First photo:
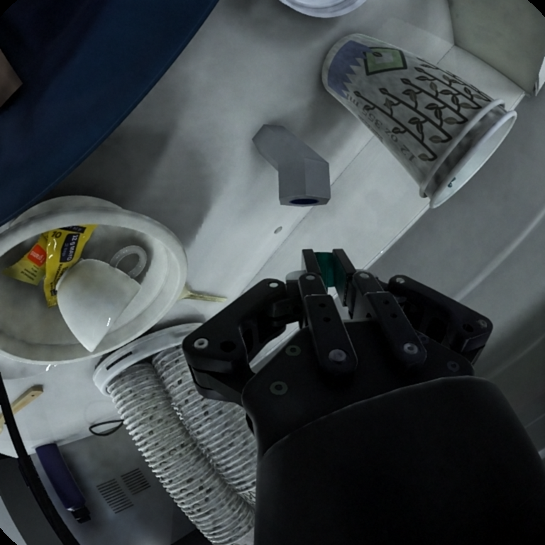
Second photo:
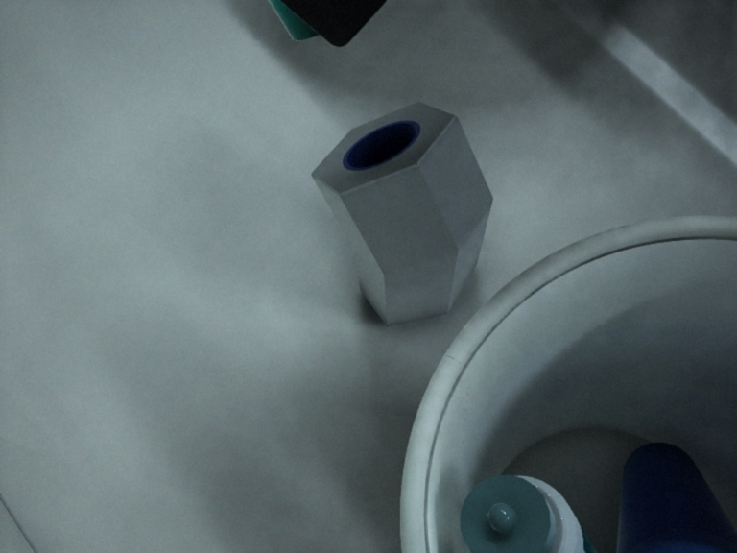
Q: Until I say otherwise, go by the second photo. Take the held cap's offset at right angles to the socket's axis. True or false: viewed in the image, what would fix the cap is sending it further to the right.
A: False
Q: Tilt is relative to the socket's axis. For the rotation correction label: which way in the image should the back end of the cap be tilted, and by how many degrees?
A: Left, 2°
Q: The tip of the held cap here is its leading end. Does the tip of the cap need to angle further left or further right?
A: Further right
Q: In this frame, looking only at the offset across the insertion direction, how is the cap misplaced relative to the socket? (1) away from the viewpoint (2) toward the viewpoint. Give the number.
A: 2
